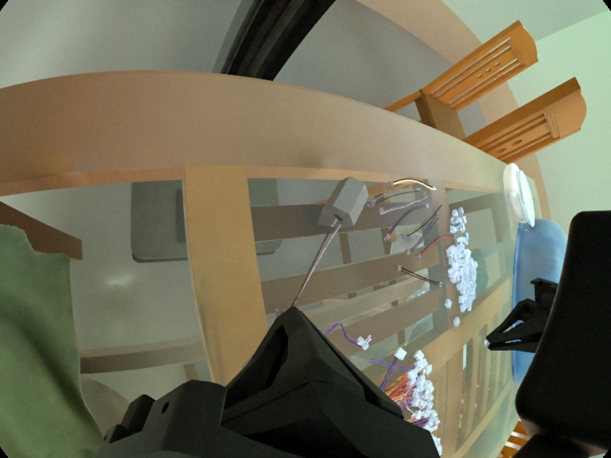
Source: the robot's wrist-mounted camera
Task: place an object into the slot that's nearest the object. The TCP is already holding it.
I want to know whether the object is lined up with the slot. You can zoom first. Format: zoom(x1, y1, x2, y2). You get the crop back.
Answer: zoom(270, 170, 370, 270)
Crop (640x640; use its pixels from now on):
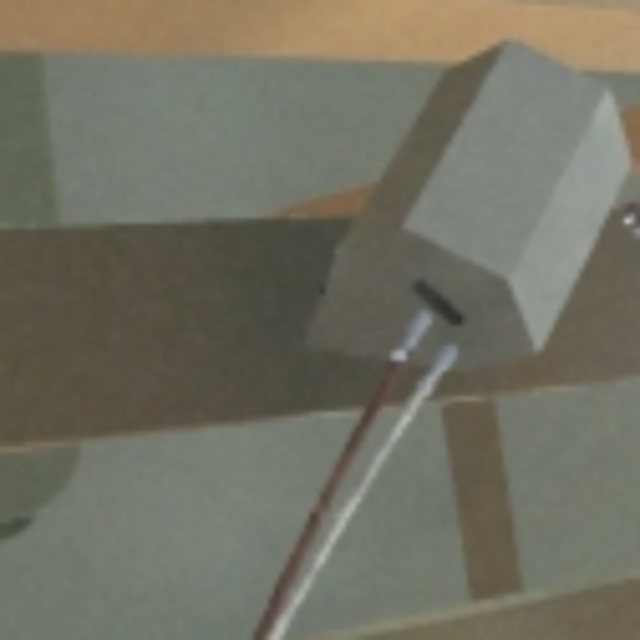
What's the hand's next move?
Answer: Tilt the object's tail end 8° away from the camera, pivoting on its leading end. Move the object 1.6 mm left. Then push it straight in.
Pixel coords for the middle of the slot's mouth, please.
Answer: (437, 302)
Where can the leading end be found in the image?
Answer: (439, 329)
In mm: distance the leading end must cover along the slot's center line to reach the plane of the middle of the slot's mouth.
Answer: 2.8 mm
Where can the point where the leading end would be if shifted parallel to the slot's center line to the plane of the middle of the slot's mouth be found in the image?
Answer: (449, 310)
